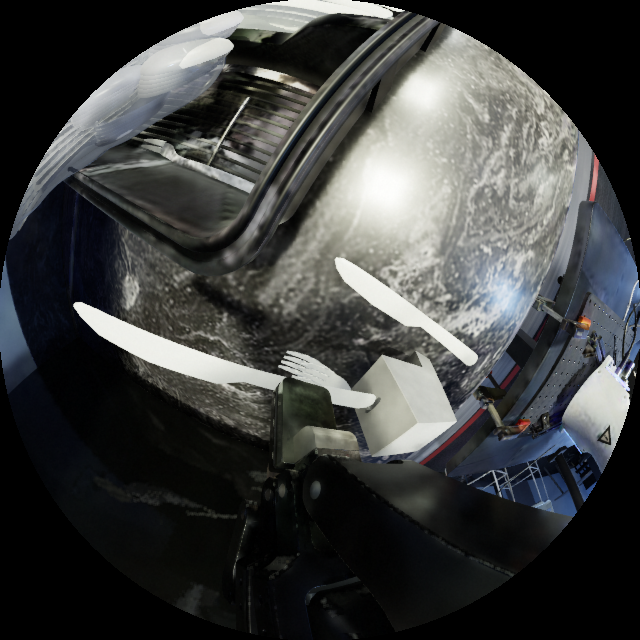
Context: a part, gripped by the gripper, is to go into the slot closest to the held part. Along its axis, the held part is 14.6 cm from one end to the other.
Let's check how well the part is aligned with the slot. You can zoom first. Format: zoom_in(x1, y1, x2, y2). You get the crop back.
zoom_in(320, 340, 420, 440)
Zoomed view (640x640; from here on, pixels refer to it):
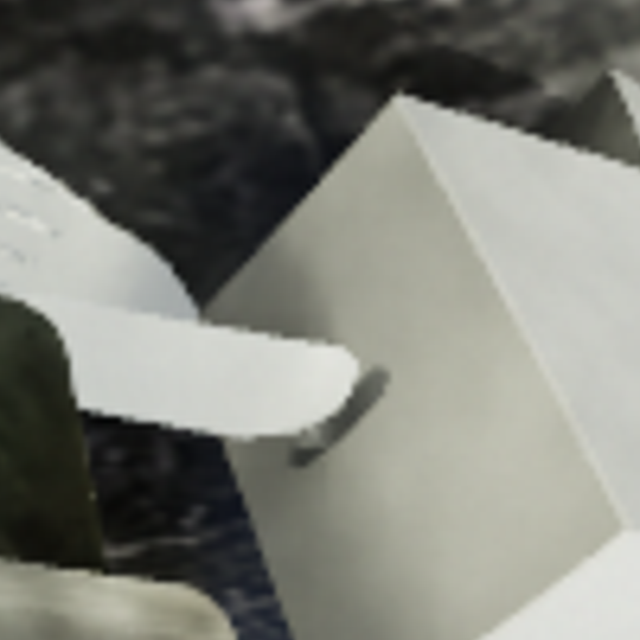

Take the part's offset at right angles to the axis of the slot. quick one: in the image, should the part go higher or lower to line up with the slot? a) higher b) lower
b

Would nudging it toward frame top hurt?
Yes

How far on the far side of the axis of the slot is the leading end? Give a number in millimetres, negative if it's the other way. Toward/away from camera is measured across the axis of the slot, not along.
-2

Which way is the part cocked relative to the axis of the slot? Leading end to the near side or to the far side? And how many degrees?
far side, 0.7°
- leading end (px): x=336, y=401
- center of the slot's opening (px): x=338, y=422
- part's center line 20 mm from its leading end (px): x=150, y=373
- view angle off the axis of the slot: 46.0°
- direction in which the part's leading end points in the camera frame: [0.84, 0.32, 0.43]
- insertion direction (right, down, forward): [0.85, 0.31, 0.43]
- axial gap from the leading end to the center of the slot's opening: 3 mm
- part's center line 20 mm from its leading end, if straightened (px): x=148, y=375
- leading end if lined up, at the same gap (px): x=315, y=419
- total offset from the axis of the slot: 3 mm
